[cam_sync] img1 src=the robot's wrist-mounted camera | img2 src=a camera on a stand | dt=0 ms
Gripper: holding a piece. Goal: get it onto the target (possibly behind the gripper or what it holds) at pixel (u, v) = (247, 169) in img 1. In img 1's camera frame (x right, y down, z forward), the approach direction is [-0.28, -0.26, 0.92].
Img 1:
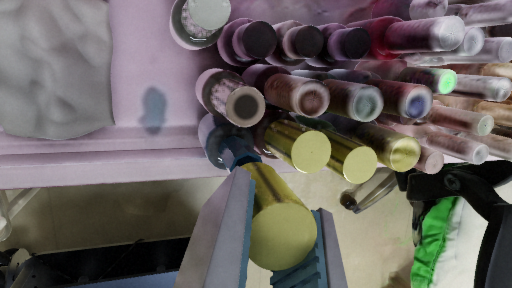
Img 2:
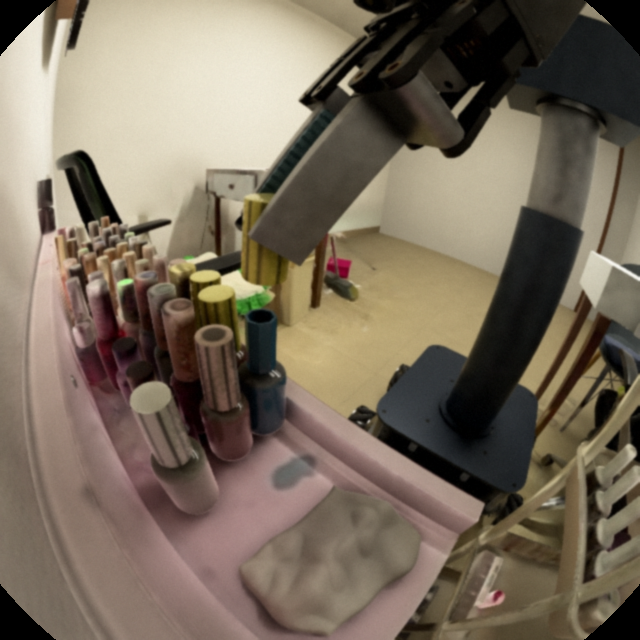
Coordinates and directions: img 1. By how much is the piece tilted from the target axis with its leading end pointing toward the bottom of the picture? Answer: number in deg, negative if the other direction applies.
2
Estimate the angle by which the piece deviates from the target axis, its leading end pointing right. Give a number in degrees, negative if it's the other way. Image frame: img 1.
3
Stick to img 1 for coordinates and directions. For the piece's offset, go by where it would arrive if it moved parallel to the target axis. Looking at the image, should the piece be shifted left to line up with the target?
No
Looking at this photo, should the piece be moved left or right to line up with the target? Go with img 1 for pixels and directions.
It should be moved right.
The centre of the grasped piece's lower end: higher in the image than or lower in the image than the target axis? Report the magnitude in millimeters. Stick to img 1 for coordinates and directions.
1.1 mm higher
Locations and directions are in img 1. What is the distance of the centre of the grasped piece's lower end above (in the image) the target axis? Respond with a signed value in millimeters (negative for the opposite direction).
1.1
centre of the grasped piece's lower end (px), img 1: (253, 188)
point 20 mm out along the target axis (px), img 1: (260, 186)
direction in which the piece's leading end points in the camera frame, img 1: [-0.22, -0.24, 0.95]
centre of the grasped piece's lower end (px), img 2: (264, 275)
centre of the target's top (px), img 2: (260, 316)
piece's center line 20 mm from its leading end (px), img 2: (267, 232)
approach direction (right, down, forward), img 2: [-0.11, 0.85, 0.51]
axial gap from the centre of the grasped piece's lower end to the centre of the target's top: 23.3 mm
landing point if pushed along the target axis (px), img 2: (263, 319)
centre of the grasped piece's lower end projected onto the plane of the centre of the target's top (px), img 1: (239, 167)
